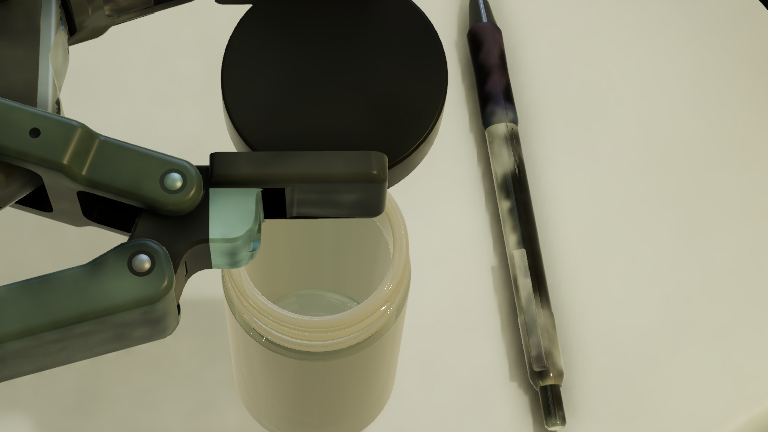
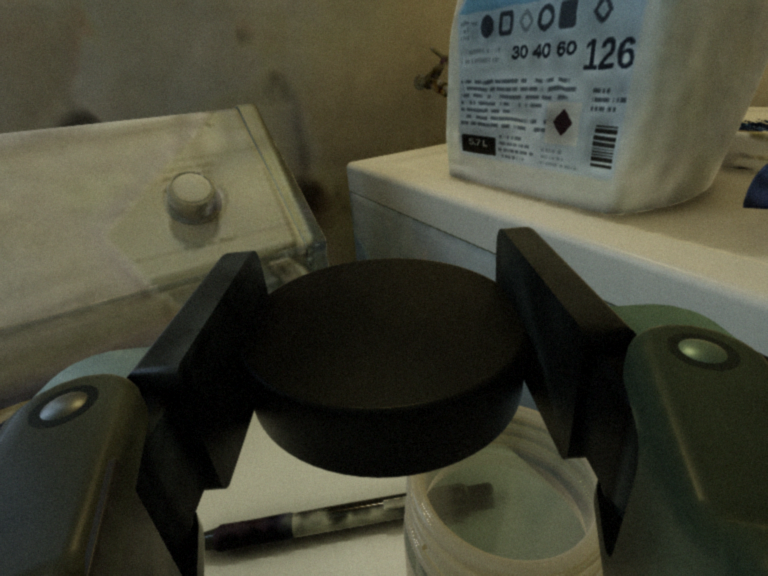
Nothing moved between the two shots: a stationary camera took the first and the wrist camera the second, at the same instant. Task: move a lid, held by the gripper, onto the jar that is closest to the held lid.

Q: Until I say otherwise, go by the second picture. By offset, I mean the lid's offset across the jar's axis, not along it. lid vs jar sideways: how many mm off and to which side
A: 24.7 mm, left
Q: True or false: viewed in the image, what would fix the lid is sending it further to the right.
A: True
